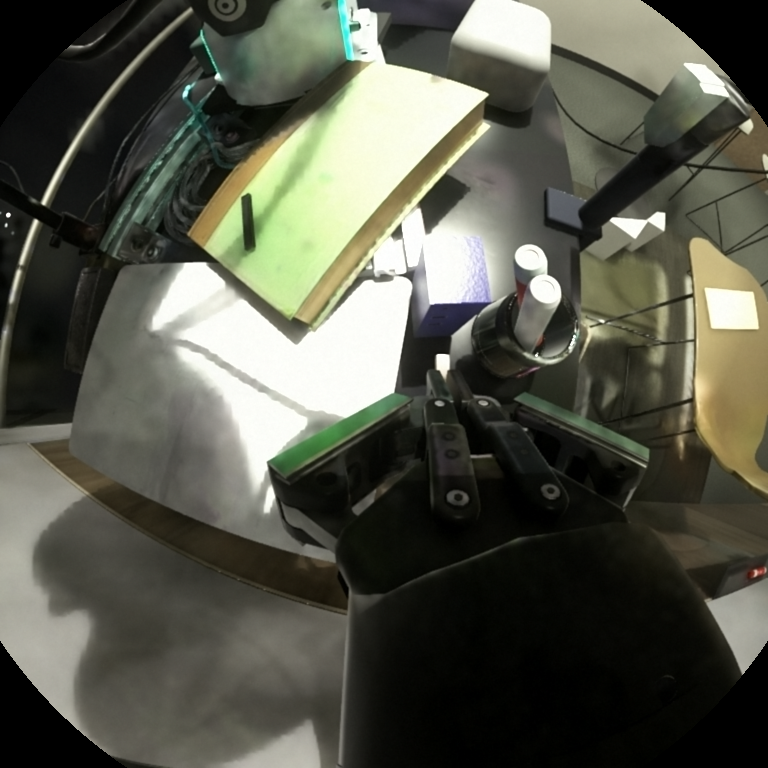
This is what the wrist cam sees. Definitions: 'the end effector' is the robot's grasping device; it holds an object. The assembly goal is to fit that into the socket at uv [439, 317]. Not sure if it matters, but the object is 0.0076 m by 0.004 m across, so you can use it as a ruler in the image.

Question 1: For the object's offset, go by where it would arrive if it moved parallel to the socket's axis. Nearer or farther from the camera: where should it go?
farther
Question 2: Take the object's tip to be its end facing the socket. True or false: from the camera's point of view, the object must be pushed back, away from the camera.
True
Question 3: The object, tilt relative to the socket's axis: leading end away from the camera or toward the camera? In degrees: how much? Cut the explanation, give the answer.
0°
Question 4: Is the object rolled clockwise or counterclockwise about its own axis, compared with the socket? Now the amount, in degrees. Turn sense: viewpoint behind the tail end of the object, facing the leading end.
Can't tell exactly from this view: somewhere between 20° clockwise and 14° counterclockwise. A closer look or another angle would help.
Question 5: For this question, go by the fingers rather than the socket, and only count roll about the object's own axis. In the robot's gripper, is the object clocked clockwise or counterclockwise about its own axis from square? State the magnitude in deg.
Can't tell exactly from this view: probably between 21° clockwise and 14° counterclockwise. I'd look again from closer, or from another side.
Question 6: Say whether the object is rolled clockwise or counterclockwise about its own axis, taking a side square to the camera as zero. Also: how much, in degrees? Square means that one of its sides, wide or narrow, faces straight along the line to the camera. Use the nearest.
Unclear from this view: somewhere between 32° clockwise and 2° counterclockwise. A closer look or another angle would help.
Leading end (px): [442, 354]
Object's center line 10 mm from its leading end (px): [442, 373]
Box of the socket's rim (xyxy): [431, 316, 446, 318]
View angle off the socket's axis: 78°
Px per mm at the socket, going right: 1.7
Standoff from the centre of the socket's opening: 23.2 mm
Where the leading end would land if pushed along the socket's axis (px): [438, 313]
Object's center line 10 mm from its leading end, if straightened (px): [444, 373]
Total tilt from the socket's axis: 5°
